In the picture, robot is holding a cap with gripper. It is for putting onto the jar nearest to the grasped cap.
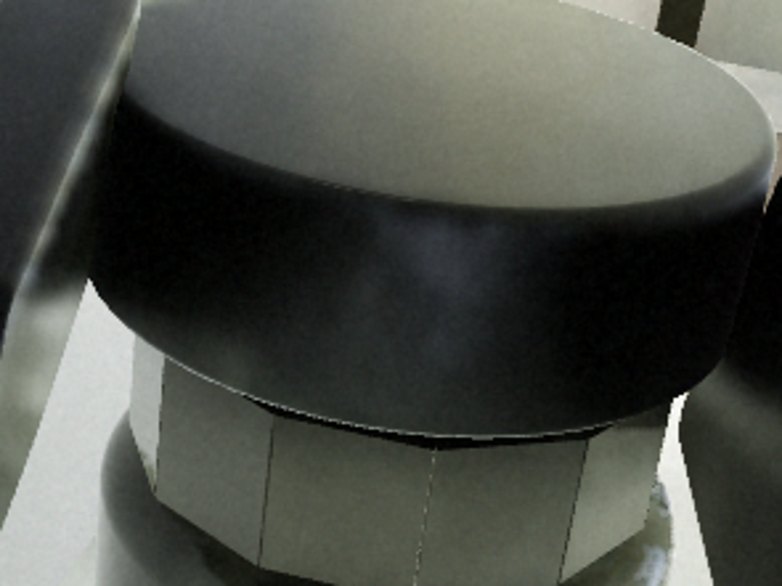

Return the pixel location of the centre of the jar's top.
[414, 302]

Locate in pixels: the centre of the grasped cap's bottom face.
[408, 267]

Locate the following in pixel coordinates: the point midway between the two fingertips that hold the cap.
[422, 209]

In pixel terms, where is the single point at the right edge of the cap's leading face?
[731, 310]

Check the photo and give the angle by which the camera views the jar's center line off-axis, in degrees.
64°

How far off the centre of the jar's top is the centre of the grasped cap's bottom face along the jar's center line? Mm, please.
4 mm

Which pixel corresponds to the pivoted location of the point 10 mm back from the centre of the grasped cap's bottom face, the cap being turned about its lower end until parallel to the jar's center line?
[428, 131]

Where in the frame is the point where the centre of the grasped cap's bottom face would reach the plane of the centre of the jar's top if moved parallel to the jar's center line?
[402, 314]

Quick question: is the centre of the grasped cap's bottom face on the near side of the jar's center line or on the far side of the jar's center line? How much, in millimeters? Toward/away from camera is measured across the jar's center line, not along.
Near side, 2 mm

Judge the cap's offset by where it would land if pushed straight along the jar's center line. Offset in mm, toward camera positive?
2 mm

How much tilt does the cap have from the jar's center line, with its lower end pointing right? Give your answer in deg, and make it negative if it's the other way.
1

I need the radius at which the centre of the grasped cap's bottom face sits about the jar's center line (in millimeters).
2 mm
